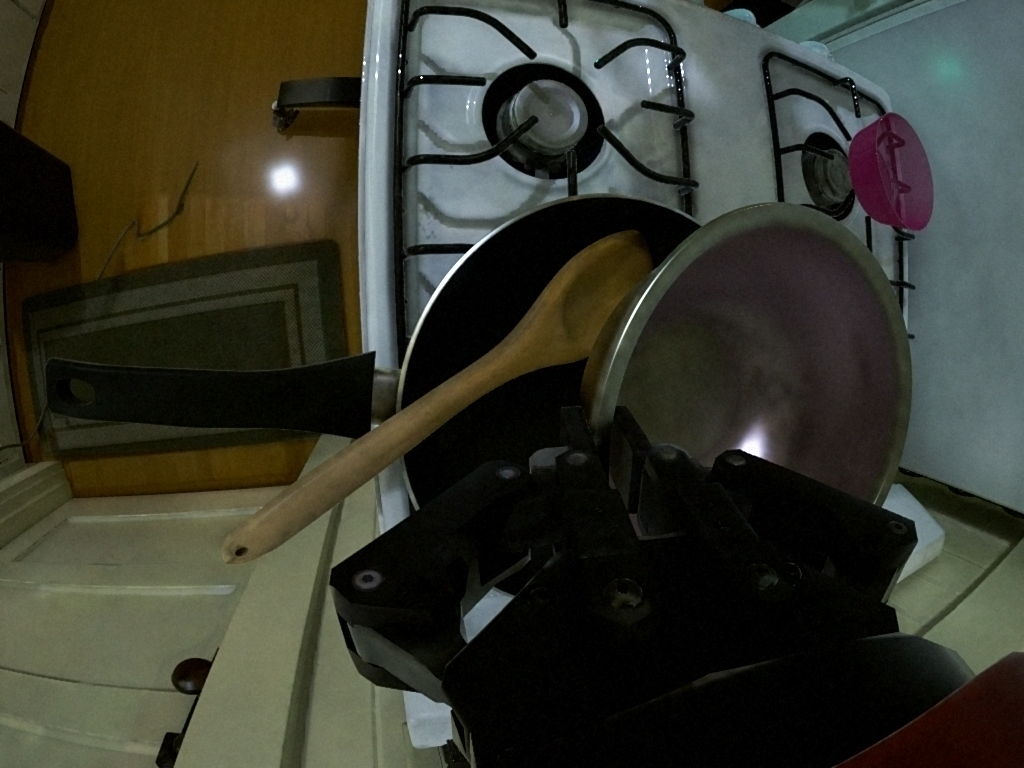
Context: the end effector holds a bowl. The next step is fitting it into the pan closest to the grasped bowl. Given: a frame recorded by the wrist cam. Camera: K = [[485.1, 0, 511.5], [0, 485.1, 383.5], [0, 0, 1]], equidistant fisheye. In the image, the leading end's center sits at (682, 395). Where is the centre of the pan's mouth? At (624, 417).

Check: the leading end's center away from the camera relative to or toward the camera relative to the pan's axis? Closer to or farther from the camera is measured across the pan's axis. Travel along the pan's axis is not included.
Away
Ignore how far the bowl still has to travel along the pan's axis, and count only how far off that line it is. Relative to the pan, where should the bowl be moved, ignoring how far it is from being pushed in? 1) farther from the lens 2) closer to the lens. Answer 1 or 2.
2
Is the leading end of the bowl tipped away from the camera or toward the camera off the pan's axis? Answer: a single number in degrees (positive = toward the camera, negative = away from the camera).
-3.0
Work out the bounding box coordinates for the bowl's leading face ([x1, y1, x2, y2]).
[609, 314, 744, 472]
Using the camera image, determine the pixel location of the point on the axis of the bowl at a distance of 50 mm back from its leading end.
(737, 413)
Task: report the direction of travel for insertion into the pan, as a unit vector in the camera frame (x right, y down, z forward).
[-0.25, -0.16, 0.96]
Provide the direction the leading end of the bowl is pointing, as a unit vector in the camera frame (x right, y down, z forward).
[-0.20, -0.15, 0.97]
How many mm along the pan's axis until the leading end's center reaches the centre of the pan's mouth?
33.6 mm
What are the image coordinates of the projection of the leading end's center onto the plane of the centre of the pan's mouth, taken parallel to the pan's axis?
(651, 385)
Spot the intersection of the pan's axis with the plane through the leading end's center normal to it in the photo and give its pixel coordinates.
(652, 431)
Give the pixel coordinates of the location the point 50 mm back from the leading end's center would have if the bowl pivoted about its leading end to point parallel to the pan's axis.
(741, 414)
